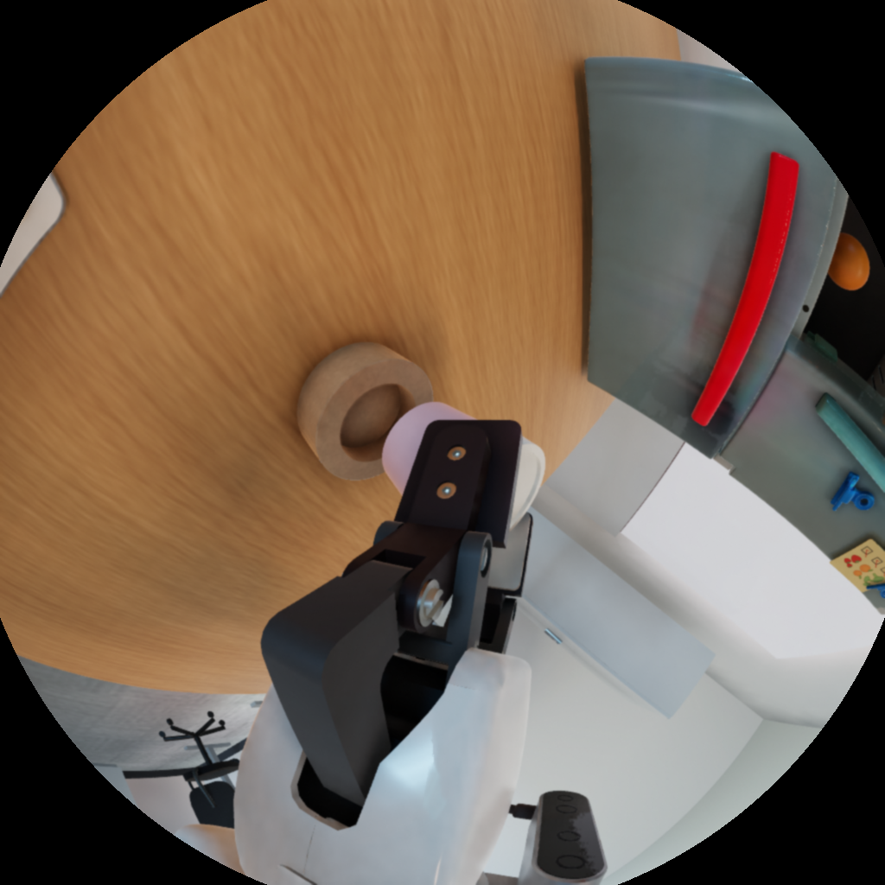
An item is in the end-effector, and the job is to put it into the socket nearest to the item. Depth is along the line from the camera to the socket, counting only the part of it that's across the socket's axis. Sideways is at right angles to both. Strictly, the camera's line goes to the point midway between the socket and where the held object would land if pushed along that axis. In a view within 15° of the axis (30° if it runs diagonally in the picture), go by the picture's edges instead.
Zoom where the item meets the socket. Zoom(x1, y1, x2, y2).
zoom(260, 320, 480, 540)
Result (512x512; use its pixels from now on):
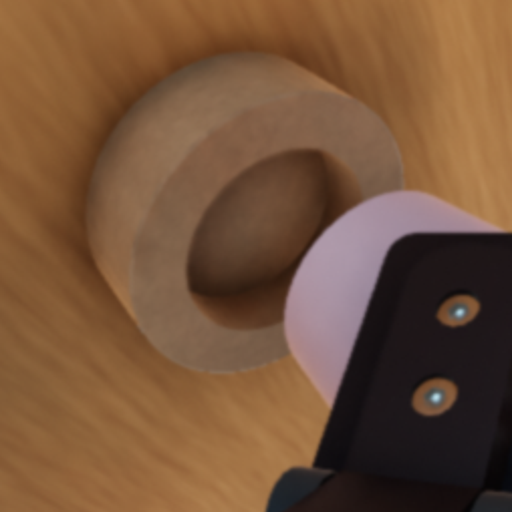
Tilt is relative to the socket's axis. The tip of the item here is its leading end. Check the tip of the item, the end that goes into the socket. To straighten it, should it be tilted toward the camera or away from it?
Toward the camera
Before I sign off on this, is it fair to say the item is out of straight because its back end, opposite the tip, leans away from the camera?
No
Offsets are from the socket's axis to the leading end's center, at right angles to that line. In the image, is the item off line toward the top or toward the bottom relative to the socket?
Toward the top
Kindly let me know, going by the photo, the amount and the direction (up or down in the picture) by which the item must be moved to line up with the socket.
Down, 7 mm
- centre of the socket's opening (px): (279, 243)
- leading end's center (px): (379, 290)
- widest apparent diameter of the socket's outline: 207 px
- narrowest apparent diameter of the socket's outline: 145 px
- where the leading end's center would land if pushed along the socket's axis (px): (293, 216)
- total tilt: 5.5°
